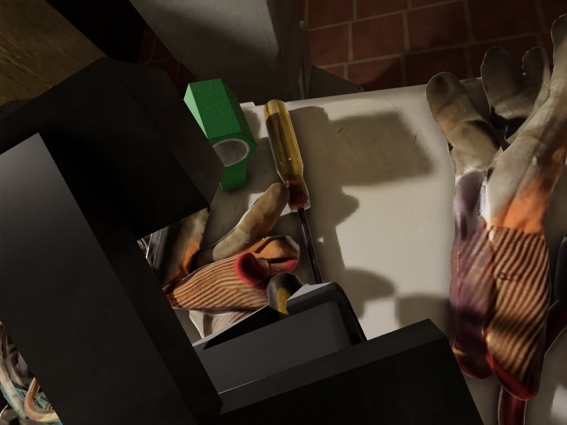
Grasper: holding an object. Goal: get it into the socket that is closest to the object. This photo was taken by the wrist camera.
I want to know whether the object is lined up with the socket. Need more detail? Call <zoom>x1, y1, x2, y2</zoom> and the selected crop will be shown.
<zoom>100, 110, 340, 350</zoom>
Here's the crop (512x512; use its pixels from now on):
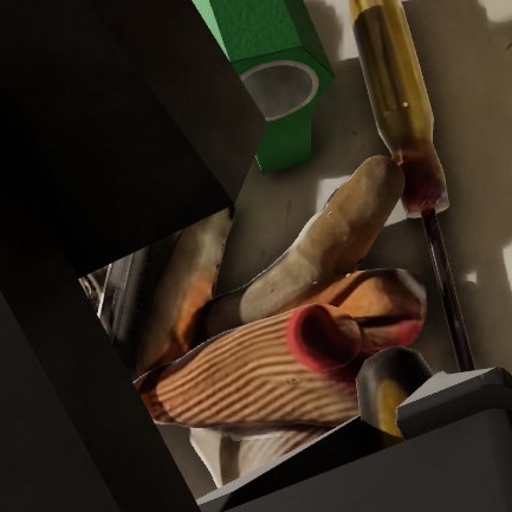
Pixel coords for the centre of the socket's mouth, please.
(274, 93)
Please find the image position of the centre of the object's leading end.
(381, 350)
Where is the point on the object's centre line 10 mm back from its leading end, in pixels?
(393, 380)
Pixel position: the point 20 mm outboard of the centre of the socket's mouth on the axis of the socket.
(290, 138)
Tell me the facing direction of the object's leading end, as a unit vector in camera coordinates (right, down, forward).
[-0.38, -0.87, 0.30]
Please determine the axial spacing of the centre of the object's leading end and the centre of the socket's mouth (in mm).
99.1
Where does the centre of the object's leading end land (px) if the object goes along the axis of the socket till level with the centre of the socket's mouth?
(286, 98)
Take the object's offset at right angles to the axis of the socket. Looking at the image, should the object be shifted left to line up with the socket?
Yes
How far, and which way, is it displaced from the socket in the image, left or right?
3.6 mm right
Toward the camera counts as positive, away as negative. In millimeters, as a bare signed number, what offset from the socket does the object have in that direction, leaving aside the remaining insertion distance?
-5.5
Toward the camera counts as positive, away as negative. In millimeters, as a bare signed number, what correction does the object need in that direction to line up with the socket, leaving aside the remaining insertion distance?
5.5
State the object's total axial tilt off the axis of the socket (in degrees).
0.9
